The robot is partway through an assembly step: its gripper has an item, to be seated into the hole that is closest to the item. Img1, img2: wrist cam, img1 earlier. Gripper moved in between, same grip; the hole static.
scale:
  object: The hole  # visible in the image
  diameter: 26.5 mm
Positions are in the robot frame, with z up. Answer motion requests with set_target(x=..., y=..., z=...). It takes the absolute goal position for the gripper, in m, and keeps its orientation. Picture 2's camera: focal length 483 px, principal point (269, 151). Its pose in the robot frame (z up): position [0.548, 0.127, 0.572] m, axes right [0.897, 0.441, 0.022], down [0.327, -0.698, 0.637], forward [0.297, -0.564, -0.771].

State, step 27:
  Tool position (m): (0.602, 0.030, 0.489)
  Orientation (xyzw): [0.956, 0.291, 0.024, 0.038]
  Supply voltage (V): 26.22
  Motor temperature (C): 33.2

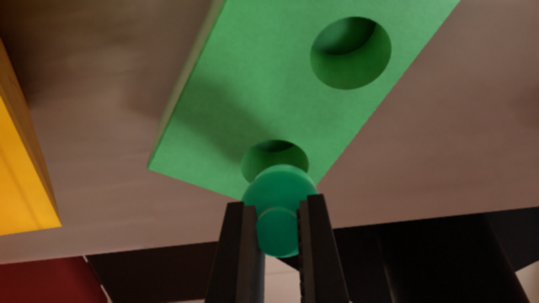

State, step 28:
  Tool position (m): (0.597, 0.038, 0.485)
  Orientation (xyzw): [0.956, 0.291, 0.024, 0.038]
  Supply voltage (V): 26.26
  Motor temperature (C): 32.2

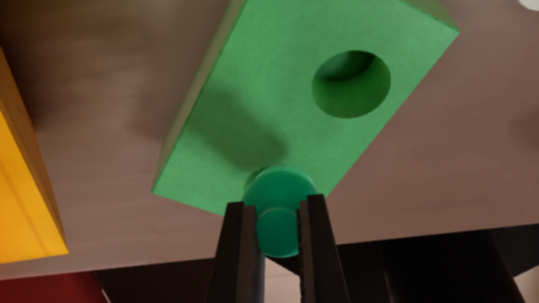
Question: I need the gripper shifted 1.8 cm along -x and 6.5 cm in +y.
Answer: set_target(x=0.579, y=0.103, z=0.485)
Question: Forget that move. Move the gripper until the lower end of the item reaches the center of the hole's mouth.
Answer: set_target(x=0.602, y=0.024, z=0.466)
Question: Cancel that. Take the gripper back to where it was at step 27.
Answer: set_target(x=0.602, y=0.030, z=0.489)
